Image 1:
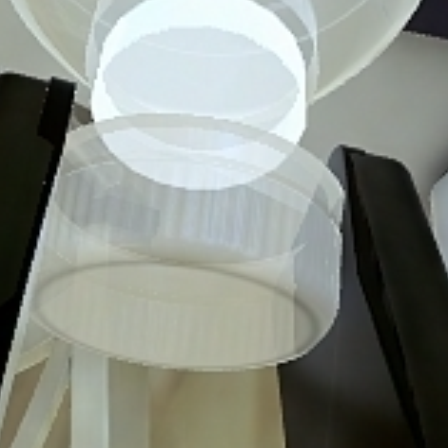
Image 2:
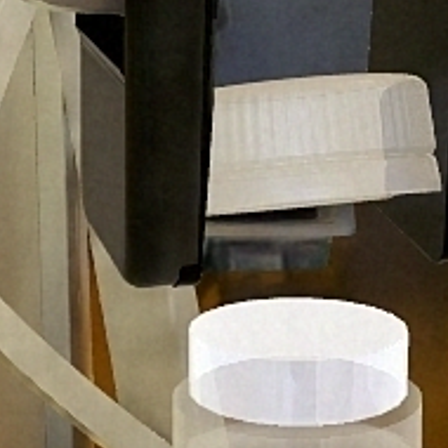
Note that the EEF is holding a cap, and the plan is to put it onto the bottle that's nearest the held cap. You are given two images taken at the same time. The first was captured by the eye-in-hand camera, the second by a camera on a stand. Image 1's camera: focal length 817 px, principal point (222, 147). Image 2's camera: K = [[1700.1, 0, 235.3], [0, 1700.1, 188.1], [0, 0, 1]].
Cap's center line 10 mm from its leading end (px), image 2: (291, 104)
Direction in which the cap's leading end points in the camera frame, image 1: [0.08, -0.83, 0.54]

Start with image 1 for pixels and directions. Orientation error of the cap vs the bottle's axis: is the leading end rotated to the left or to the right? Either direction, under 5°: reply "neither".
neither
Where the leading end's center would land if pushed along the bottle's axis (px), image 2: (300, 327)
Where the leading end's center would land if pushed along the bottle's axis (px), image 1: (197, 113)
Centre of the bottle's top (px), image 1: (198, 115)
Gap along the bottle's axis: 12 mm
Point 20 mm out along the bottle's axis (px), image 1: (184, 269)
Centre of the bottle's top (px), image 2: (298, 326)
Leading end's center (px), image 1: (189, 202)
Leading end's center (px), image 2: (301, 205)
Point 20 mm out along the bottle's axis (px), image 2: (299, 129)

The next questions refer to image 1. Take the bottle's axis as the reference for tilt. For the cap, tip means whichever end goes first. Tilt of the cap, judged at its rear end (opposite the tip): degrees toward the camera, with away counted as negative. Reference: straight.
-15°

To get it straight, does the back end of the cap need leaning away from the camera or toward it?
Toward the camera
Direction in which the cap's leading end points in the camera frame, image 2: [0.09, 1.00, -0.03]
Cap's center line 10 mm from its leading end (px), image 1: (177, 306)

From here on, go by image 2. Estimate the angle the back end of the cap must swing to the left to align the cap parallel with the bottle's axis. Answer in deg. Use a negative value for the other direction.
-6
